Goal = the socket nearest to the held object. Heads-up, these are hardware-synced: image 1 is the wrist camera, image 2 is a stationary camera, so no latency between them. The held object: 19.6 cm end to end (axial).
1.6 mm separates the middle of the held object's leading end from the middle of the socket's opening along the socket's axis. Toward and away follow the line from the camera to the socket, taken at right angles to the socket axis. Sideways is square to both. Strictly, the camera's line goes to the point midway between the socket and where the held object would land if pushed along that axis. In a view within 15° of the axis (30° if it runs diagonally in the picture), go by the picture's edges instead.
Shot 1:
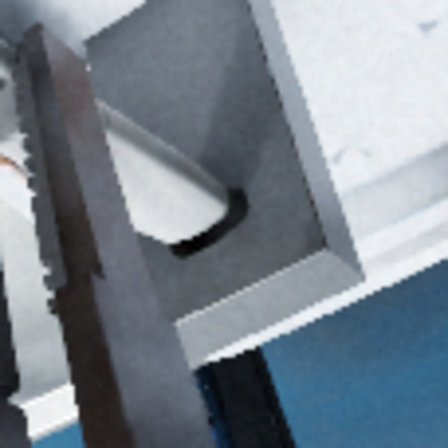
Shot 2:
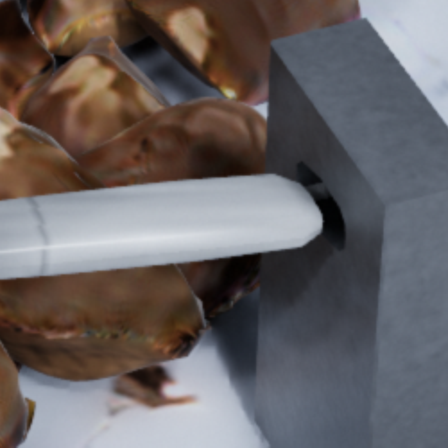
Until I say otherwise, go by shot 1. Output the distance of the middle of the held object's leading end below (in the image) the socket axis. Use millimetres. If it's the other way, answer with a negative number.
+0.1
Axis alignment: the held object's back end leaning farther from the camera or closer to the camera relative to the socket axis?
closer
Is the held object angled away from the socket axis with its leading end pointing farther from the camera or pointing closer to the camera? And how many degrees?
8.6 degrees farther
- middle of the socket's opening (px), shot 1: x=207, y=222
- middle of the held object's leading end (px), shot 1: x=204, y=220
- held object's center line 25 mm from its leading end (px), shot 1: x=151, y=187
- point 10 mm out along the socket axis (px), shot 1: x=184, y=205
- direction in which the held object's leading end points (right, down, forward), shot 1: [0.44, 0.35, 0.82]
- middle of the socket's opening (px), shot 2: x=320, y=206
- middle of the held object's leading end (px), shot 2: x=313, y=207
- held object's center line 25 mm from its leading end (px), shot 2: x=194, y=219
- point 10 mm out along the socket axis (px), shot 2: x=273, y=218
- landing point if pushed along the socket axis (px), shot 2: x=320, y=205
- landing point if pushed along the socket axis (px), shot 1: x=207, y=222
